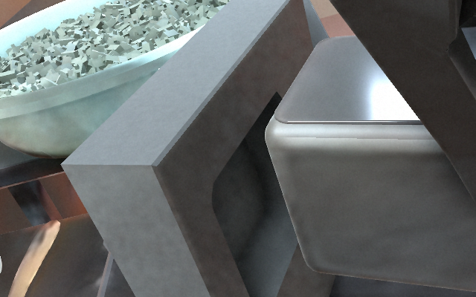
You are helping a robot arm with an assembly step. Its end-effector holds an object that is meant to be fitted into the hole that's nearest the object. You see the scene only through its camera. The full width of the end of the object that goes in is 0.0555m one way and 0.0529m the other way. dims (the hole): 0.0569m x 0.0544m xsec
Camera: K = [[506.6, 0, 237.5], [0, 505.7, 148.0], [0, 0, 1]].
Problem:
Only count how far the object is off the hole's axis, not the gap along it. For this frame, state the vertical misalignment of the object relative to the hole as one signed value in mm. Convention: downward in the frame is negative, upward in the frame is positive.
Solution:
+15.6 mm
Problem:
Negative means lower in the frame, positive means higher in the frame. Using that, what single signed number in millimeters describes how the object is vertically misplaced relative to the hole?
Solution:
+15.6 mm
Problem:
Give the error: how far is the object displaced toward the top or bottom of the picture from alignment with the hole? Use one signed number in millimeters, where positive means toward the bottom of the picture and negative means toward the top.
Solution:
-15.6 mm
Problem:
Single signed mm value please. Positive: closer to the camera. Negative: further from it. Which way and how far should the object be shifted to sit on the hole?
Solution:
-3.8
